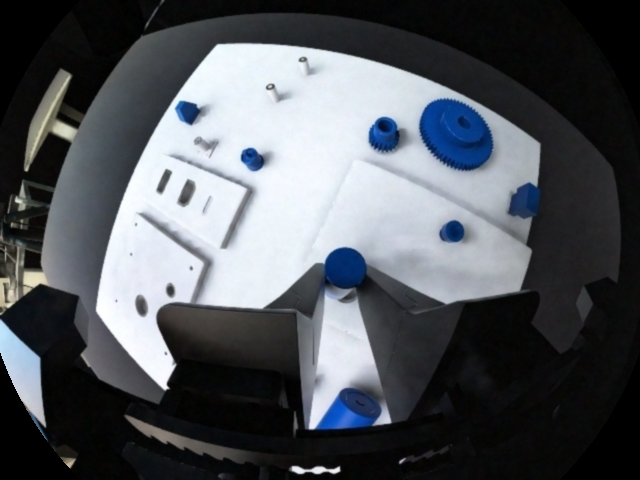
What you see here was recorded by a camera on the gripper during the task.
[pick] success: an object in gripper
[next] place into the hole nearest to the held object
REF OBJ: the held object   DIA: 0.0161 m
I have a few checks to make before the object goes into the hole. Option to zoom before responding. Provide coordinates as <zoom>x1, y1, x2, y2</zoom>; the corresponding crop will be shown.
<zoom>280, 230, 380, 330</zoom>
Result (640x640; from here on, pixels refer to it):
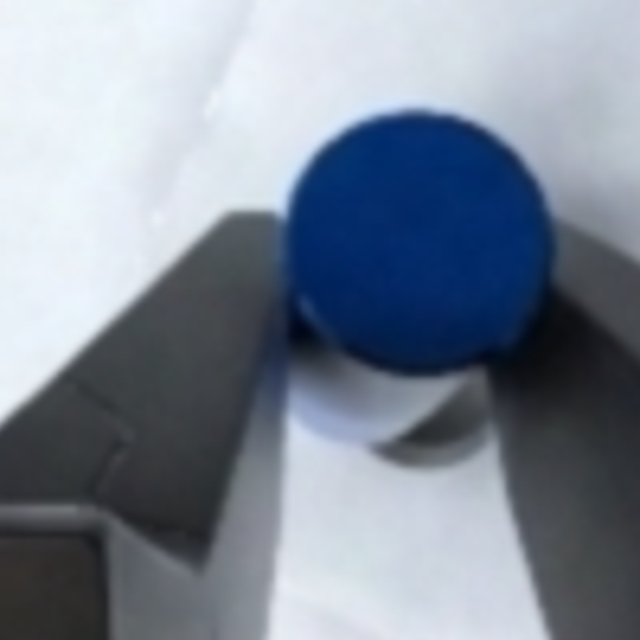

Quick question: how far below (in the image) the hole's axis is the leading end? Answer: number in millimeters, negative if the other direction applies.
-4

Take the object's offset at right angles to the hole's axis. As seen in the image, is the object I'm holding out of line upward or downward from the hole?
upward

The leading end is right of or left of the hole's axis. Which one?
Left

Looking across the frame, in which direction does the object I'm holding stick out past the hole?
To the left.

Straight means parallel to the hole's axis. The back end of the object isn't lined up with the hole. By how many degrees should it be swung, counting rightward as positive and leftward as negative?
-9°

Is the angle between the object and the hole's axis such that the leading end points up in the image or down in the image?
Down

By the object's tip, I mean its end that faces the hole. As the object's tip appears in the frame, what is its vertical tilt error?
Tip tilted down

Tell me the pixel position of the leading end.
(357,357)

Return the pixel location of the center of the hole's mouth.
(425,383)

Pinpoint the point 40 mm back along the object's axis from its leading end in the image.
(403,271)

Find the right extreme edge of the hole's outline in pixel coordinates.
(513,383)

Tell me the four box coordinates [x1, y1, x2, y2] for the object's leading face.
[268, 270, 446, 445]

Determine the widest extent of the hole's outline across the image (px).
174 px

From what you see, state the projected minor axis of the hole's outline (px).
171 px

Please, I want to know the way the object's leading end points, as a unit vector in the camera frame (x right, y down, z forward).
[-0.01, 0.33, 0.94]

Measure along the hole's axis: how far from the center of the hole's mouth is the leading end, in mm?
Can't tell exactly when looking along the axis: probably 3 to 19 mm. A look from the side would help.

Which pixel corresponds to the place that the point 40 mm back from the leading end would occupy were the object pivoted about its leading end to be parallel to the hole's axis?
(304,419)

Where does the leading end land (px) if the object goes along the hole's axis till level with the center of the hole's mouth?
(366,347)
